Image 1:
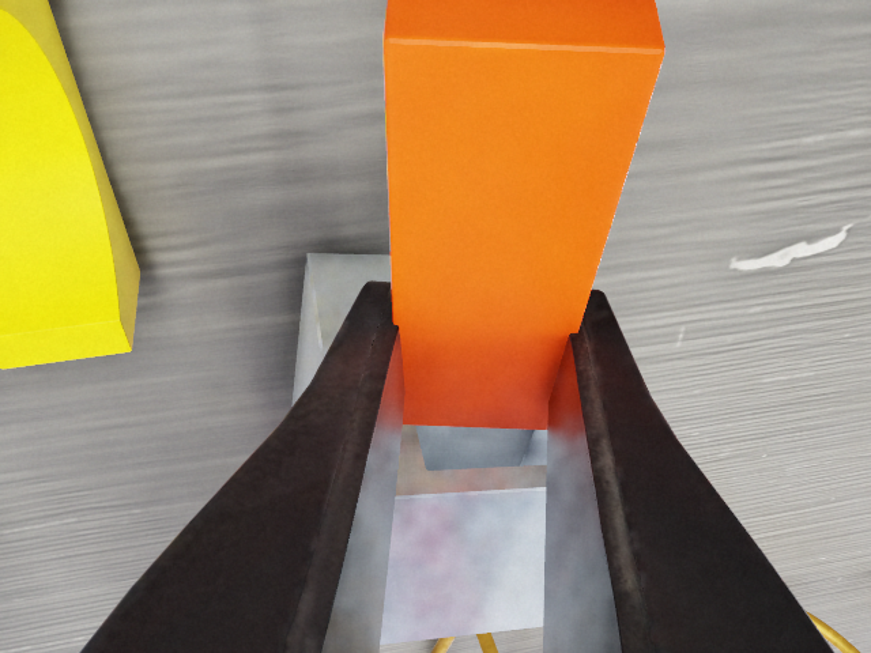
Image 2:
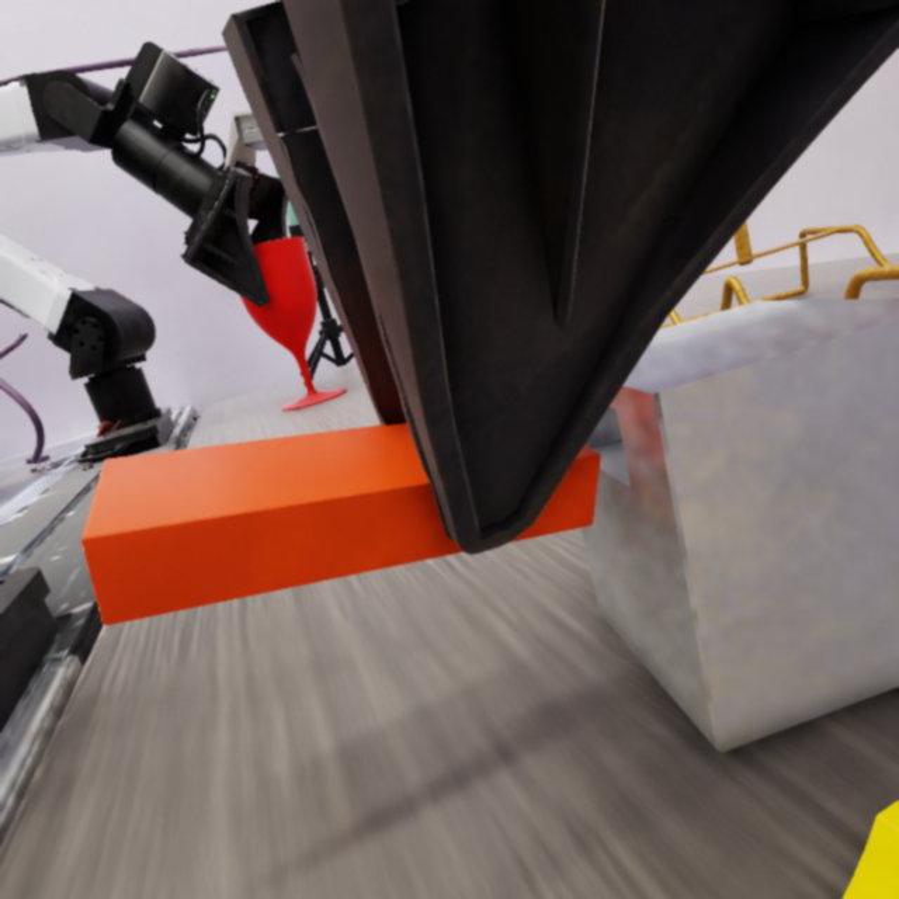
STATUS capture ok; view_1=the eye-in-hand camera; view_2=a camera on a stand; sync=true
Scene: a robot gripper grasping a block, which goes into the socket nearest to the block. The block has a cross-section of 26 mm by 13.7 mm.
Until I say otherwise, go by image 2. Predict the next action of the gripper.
Swing the block's tail end 7° down in the image and 15° away from the camera, pivoting on its leading end. Roll it 12° counterclockwise, as seen from its tail end. Move the block 3.1 mm up in the image and 4.5 mm away from the camera. Then push it straight in.
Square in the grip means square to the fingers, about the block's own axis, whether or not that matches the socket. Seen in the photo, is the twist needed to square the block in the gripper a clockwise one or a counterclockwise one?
It's a clockwise twist.
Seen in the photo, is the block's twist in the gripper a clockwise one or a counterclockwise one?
It's a counterclockwise twist.
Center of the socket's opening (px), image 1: [490, 434]
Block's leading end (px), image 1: [472, 393]
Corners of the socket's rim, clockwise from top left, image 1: [410, 405], [546, 401], [570, 463], [426, 470]
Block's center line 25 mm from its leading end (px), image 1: [482, 311]
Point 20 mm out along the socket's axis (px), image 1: [517, 357]
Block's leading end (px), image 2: [558, 461]
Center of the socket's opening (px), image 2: [593, 434]
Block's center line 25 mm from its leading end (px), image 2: [434, 481]
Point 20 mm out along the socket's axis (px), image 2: [497, 463]
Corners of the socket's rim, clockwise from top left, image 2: [561, 389], [616, 409], [631, 488], [575, 453]
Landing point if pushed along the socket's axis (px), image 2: [605, 447]
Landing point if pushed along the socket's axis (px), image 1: [460, 428]
